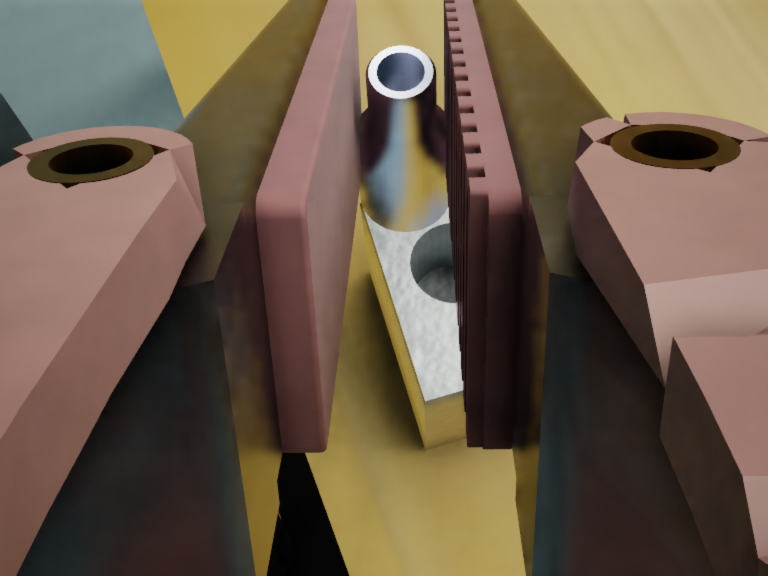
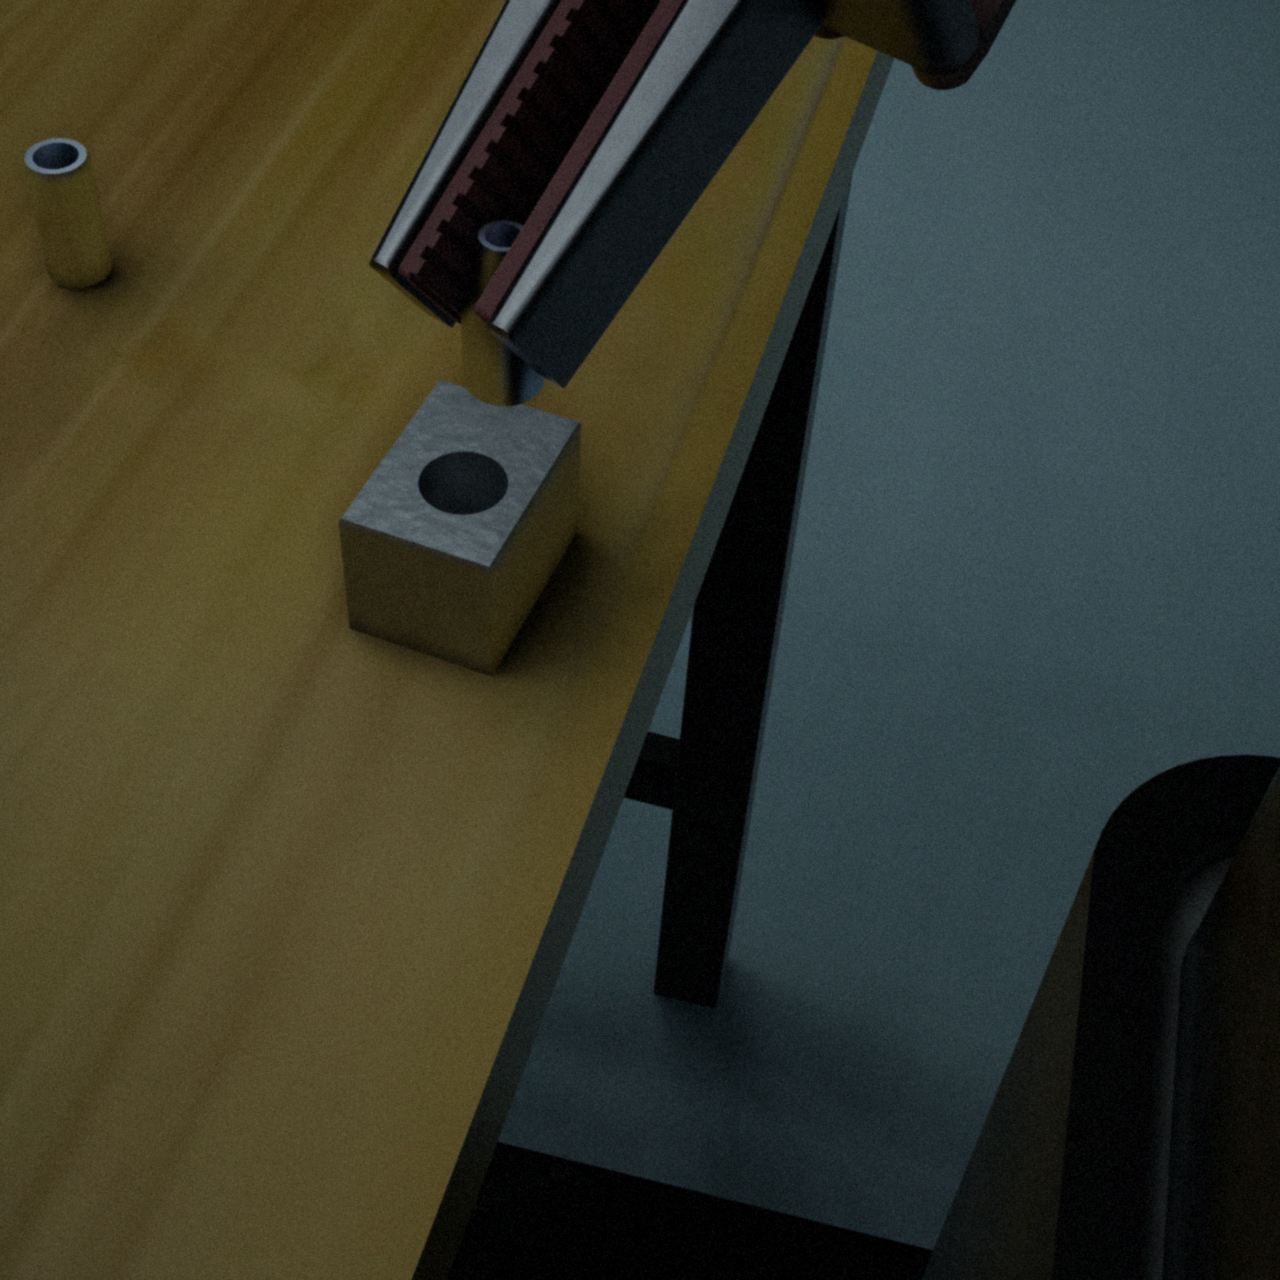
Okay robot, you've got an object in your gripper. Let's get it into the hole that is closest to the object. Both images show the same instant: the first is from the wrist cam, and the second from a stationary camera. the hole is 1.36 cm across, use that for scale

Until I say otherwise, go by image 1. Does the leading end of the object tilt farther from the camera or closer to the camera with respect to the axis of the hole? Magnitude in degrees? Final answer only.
farther, 0.6 degrees
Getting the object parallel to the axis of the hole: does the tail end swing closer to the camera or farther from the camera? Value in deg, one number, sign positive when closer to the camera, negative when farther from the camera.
-0.6
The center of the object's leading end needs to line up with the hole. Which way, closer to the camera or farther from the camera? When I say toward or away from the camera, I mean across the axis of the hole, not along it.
farther
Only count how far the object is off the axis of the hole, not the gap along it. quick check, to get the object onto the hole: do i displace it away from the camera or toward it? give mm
away from the camera, 1.8 mm
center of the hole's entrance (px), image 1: (455, 262)
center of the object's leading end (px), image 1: (405, 193)
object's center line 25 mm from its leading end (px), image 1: (400, 71)
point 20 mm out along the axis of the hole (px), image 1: (458, 194)
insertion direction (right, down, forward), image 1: [0.05, 0.42, 0.90]
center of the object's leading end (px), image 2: (504, 380)
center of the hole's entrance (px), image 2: (463, 482)
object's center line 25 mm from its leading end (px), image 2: (503, 235)
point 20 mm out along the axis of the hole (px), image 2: (460, 383)
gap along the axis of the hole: 0.0235 m
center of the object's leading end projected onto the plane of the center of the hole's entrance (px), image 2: (505, 497)
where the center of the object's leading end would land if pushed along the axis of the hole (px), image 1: (409, 273)
